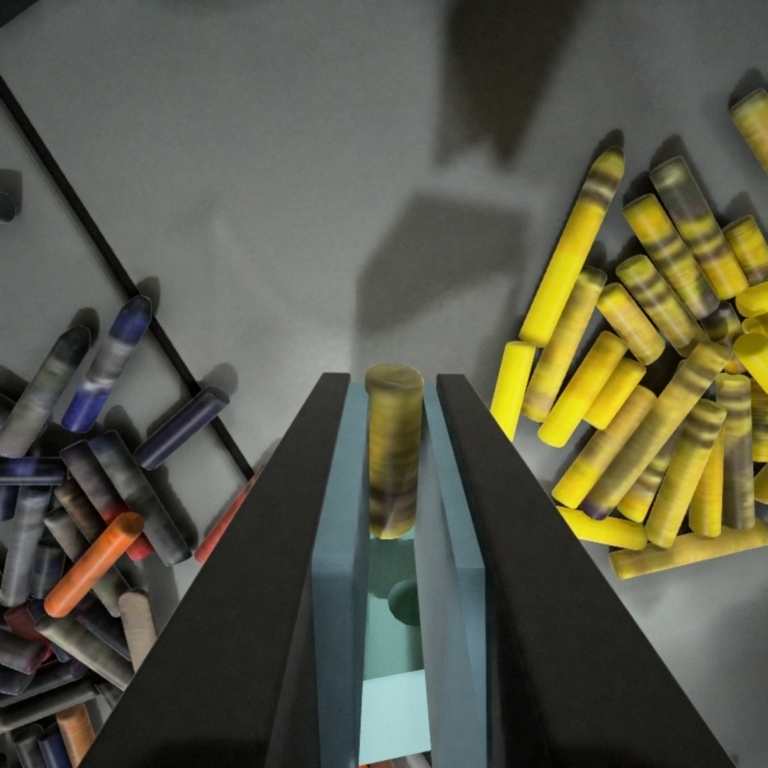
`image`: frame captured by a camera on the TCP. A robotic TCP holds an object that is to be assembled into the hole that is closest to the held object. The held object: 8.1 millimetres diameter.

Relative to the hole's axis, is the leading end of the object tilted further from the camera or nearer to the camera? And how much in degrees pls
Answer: nearer, 5°
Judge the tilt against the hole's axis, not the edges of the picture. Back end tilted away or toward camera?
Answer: away
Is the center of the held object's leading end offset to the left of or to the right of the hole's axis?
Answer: left
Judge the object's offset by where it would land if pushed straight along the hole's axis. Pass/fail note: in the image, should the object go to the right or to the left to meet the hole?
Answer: To the right
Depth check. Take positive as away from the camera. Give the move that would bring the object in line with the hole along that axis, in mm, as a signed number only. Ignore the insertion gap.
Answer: +0.7
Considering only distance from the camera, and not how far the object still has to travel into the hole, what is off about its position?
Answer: It is too close to the camera
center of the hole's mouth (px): (414, 601)
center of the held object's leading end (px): (390, 527)
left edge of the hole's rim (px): (387, 599)
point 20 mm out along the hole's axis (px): (420, 521)
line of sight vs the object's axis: 48°
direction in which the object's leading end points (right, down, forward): [-0.02, 0.91, 0.42]
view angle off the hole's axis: 36°
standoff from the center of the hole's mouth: 19.0 mm
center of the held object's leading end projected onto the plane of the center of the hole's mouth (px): (388, 602)
